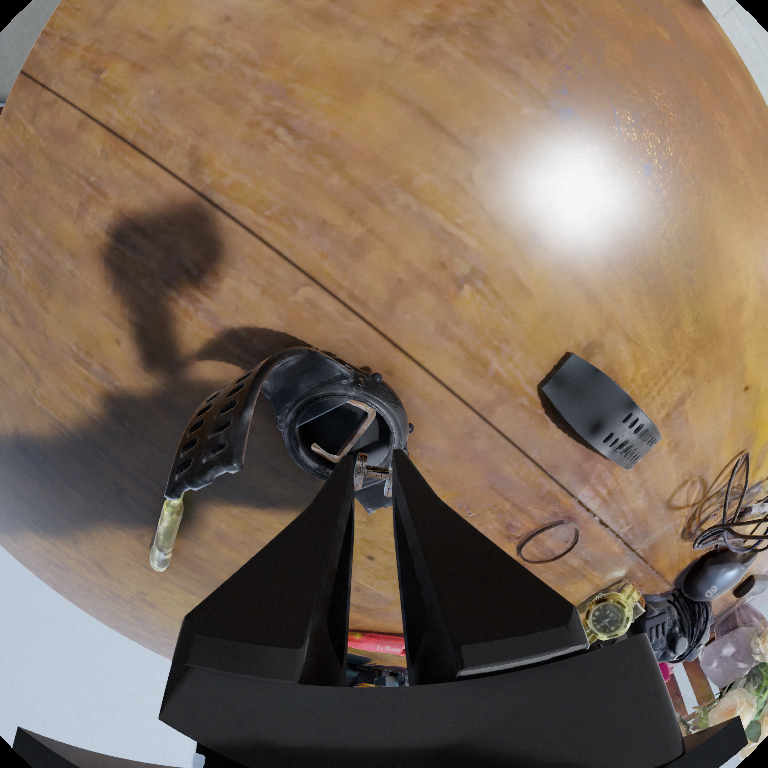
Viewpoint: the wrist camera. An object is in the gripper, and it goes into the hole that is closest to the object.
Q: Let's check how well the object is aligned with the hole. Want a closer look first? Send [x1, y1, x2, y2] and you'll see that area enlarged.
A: [160, 270, 480, 590]
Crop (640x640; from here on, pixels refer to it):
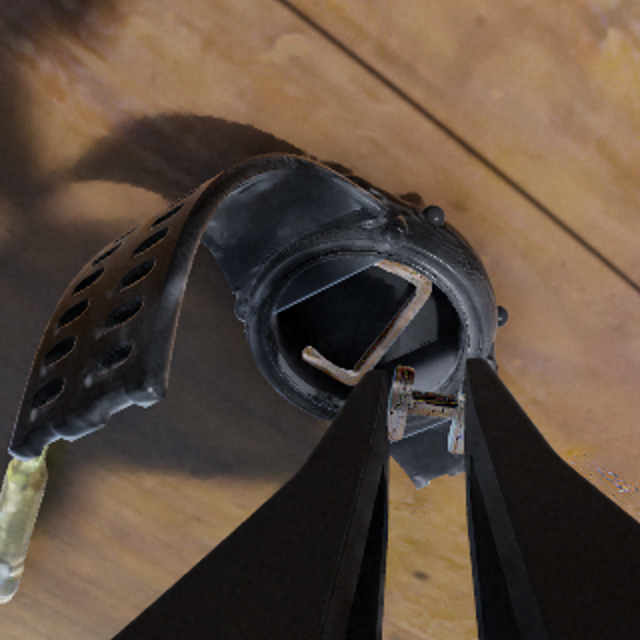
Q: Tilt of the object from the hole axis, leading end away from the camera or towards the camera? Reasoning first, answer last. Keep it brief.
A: If it were straight, the object would be seen about 42° from end-on
It's seen about 35° from end-on
Its rear end leans 42 - 35 = 7° towards the camera, so its leading end points away from the camera
Answer: away
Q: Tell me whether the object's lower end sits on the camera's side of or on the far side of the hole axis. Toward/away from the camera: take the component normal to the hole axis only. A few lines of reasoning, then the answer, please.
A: Leading end at (431, 404), hole at (365, 341)
Gap along the axis ≈ 17.1 mm
Pushed straight in, it lands at (433, 342)
Its miss has a component of 6.8 px towards the camera
Scale that way ≈ 4.36 px/mm
Offset = 6.8 / 4.36 = 1.6 mm
Answer: camera's side
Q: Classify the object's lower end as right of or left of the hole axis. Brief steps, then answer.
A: Leading end at (431, 404), hole at (365, 341)
Gap along the axis ≈ 17.1 mm
Pushed straight in, it lands at (433, 342)
Its miss has a component of 68.3 px right
Scale that way ≈ 5.5 px/mm
Offset = 68.3 / 5.5 = 12.4 mm
Answer: right
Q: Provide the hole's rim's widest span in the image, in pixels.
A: 196 px
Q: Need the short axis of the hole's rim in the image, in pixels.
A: 155 px
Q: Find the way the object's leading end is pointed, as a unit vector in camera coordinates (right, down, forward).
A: [-0.03, -0.35, 0.94]
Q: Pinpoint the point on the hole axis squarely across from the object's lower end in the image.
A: (354, 403)
